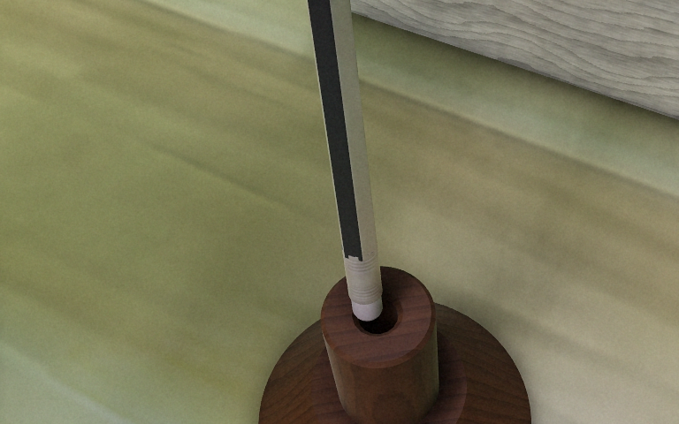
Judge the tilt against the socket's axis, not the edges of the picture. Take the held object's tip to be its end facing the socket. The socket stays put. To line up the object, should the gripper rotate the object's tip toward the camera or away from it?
Rotate the tip 13° away from the camera.

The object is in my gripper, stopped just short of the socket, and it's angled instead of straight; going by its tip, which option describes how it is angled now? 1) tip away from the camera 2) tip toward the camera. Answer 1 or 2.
2

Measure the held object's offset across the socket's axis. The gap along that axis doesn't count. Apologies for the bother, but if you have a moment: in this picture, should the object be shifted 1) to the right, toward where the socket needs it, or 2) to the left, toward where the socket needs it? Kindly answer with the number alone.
1
